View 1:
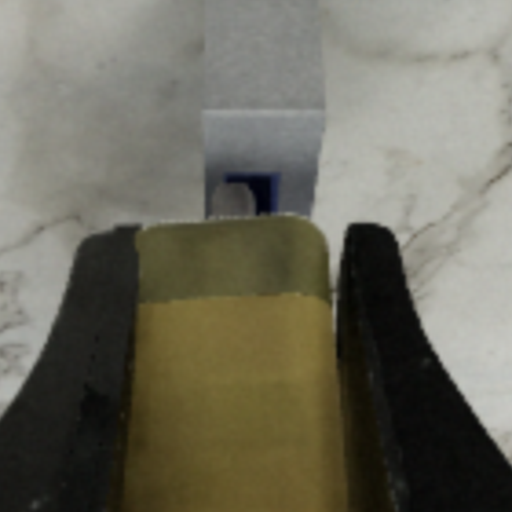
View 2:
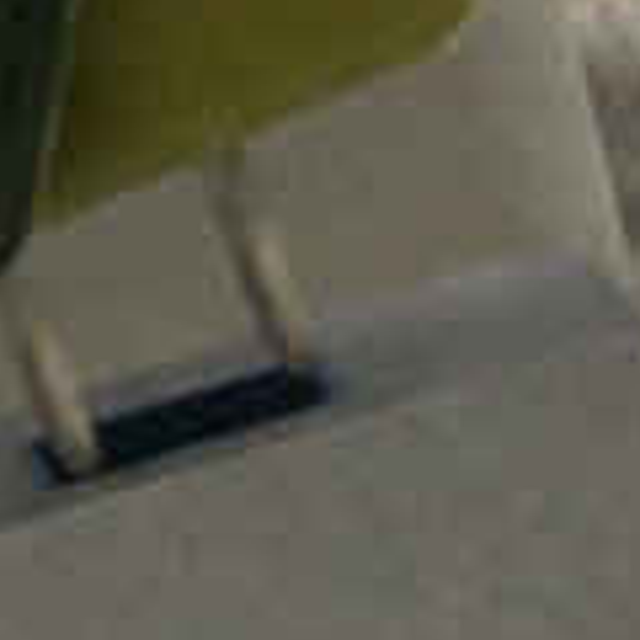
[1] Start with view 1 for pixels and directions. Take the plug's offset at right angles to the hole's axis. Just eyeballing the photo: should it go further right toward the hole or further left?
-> It should go further right.
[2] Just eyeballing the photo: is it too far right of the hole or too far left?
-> It's too far left.
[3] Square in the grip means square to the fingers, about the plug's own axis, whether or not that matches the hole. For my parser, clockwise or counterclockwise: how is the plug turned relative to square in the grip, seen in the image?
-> counterclockwise
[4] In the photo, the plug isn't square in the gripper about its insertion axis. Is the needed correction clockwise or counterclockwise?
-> Clockwise
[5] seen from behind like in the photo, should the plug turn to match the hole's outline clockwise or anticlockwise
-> clockwise
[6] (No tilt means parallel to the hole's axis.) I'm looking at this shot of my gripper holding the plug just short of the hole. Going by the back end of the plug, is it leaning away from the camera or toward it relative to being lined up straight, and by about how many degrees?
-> Toward the camera, 5°
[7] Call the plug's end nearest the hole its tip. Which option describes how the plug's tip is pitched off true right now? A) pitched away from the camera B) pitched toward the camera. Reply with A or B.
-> A
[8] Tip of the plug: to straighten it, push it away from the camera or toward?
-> Toward
